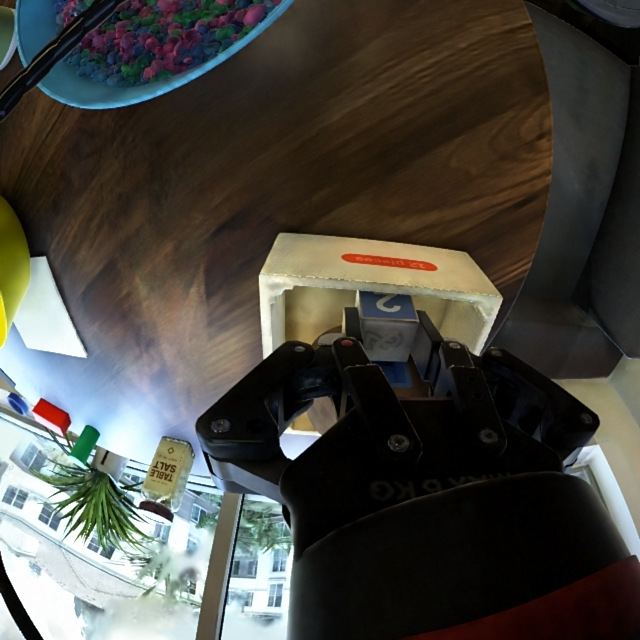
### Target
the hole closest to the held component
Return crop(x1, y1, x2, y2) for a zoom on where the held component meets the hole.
crop(320, 290, 460, 430)
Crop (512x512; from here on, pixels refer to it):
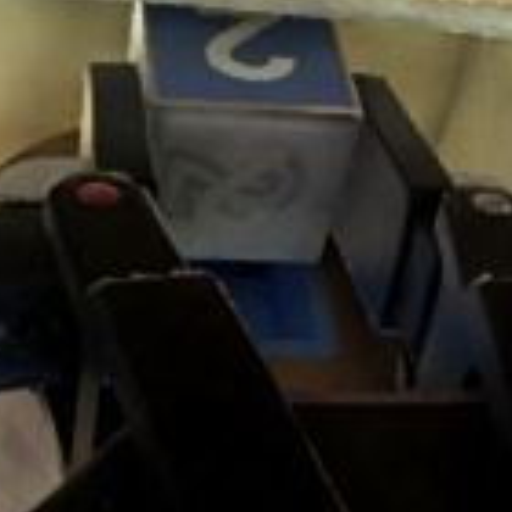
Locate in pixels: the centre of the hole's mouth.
(198, 260)
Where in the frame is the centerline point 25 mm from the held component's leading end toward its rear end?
(240, 68)
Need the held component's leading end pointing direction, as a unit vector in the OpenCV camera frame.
[-0.03, 0.77, 0.64]
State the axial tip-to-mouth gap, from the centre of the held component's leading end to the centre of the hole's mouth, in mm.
3 mm
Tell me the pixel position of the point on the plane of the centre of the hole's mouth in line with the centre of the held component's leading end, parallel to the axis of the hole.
(212, 207)
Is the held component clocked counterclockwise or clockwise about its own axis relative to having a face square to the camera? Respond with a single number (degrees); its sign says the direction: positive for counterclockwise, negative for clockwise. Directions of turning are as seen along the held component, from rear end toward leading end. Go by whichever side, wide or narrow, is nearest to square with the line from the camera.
14
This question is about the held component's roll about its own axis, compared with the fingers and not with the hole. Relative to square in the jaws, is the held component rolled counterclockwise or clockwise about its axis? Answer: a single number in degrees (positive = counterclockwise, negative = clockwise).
-1
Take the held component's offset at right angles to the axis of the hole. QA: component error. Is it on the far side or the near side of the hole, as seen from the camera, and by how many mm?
Far side, 13 mm
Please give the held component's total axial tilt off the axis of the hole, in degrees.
5°
